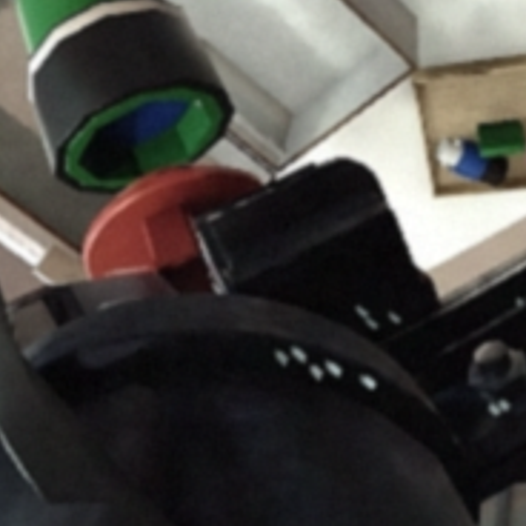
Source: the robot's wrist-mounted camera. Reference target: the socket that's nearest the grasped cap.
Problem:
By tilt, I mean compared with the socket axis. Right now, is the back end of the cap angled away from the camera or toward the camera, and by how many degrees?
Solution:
Toward the camera, 16 degrees
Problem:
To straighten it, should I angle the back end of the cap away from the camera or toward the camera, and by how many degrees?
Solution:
Away from the camera, 16 degrees
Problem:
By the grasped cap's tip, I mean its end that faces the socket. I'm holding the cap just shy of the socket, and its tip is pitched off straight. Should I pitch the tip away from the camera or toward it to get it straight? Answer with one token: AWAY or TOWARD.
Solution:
TOWARD
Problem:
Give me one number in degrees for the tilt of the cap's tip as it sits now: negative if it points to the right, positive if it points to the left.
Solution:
-3°
